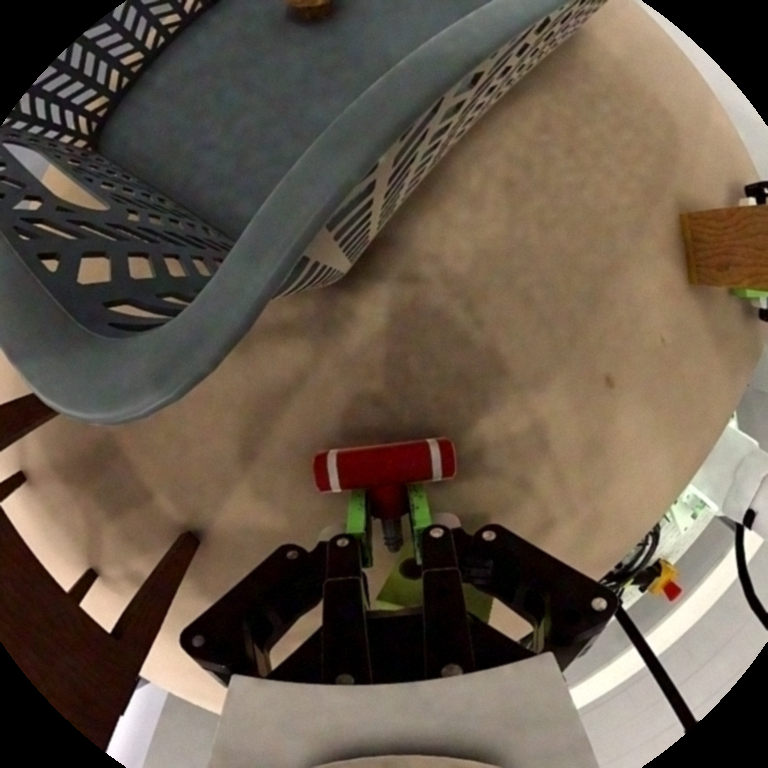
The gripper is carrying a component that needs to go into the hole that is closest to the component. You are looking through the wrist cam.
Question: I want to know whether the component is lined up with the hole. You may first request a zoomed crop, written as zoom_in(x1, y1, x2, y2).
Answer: zoom_in(340, 470, 480, 610)
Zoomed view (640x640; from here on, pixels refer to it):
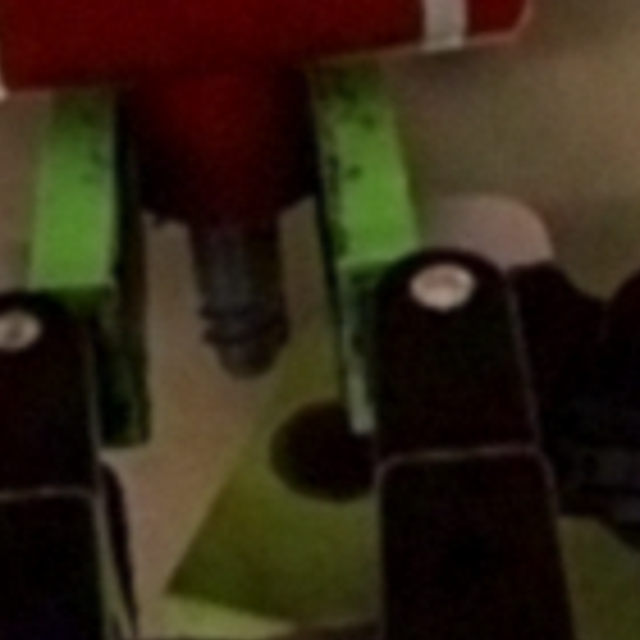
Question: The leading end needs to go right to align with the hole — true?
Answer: Yes
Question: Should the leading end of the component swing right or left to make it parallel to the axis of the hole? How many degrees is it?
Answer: 0°
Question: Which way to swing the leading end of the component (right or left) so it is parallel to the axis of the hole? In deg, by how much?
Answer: 0°
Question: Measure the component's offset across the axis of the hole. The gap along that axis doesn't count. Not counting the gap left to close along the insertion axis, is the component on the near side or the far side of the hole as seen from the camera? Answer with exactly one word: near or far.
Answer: far
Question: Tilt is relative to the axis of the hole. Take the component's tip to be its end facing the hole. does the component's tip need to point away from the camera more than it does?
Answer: yes
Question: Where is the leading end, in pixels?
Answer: (250, 368)
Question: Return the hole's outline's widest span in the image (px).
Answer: 117 px
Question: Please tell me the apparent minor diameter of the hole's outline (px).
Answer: 83 px
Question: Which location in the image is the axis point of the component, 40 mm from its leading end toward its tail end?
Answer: (211, 43)
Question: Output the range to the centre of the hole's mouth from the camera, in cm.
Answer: 17.7 cm
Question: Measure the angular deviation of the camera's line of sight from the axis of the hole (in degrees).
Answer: 41°
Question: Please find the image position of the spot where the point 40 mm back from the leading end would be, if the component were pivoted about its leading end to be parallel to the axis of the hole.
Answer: (213, 85)
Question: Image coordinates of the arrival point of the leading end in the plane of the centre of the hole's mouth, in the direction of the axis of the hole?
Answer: (259, 439)
